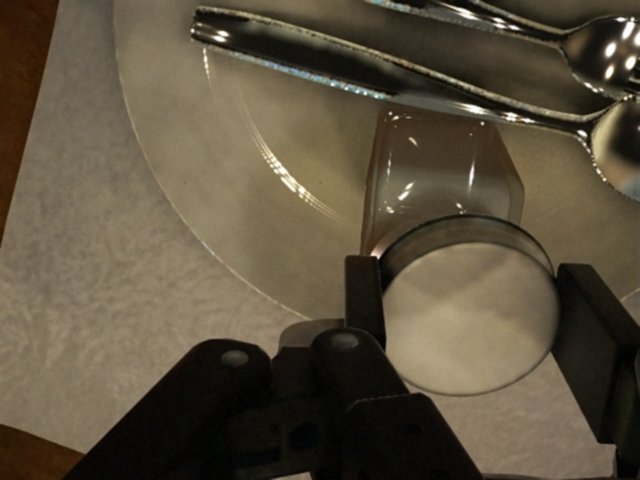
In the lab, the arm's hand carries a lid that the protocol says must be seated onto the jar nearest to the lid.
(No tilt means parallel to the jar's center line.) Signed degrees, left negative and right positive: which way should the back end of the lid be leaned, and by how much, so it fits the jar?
-5°

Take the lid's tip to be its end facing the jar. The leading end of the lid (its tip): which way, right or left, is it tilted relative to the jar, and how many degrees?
Left, 5°

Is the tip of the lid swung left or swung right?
It's swung left.

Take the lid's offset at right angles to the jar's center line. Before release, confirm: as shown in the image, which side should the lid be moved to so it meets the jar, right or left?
Left

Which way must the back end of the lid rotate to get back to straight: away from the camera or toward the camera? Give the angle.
Toward the camera, 7°

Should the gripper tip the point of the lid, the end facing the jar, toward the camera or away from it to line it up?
Away from it
